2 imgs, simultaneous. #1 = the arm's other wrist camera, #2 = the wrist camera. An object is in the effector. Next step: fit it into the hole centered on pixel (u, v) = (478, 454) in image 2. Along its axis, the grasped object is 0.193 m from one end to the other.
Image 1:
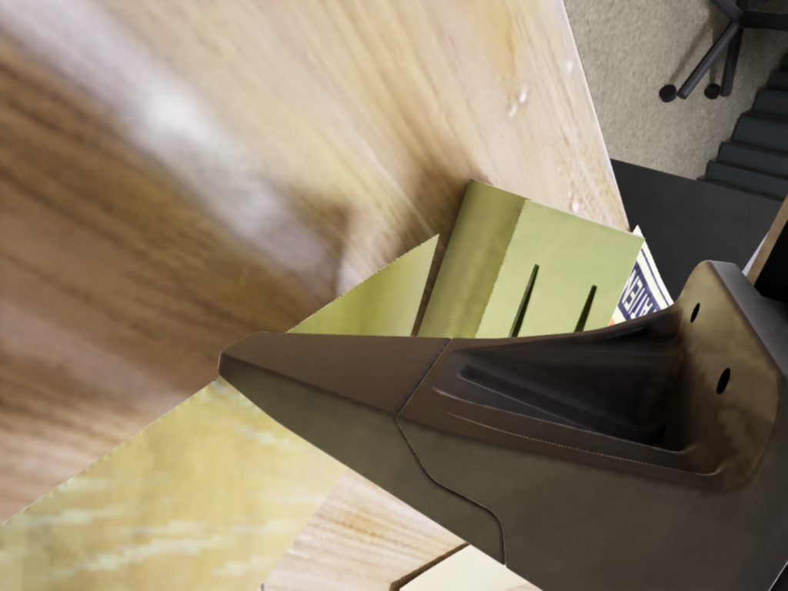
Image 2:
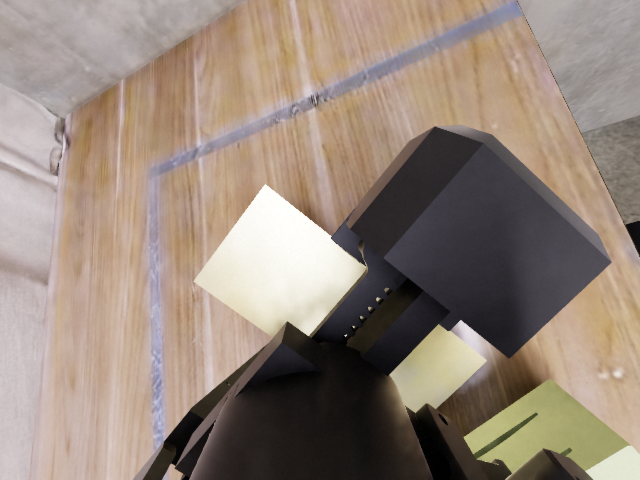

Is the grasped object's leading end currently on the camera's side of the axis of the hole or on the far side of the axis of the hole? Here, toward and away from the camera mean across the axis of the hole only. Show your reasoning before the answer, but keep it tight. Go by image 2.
Image 2: leading end at [446, 398], hole at [478, 454]
Image 1: leading end at [409, 335], hole at [499, 371]
Let g be the gap along the axis, d the offset away from image 2's camera, and s the offset to the right in image 2
s ≈ 10.3 mm
In image 2 it looks 29.9 mm out along the axis: 0.63 g + 0.77 d - 0.03 s = 29.9
In image 1 it looks -34.2 mm across the axis (right is positive): -0.86 d - 0.5 s = -34.2
Solving: g = 6.7 mm, d = 33.8 mm
Final answer: far side

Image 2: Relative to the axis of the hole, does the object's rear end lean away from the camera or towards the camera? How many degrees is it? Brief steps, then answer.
If it were straight, the object would be seen about 47° from end-on
It's seen about 46° from end-on
Its rear end leans 47 - 46 = 1° towards the camera, so its leading end points away from the camera
Final answer: 1° towards

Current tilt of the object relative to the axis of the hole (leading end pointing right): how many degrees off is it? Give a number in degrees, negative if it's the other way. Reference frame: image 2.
9
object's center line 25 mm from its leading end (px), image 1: [386, 360]
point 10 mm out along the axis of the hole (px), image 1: [494, 378]
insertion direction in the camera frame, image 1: [0.35, -0.13, 0.93]
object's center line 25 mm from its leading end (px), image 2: [421, 379]
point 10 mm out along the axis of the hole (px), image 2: [467, 443]
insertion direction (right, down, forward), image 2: [0.69, 0.72, 0.07]
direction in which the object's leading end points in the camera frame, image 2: [0.78, 0.61, 0.11]
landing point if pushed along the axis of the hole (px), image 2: [452, 405]
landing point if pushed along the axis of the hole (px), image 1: [415, 331]
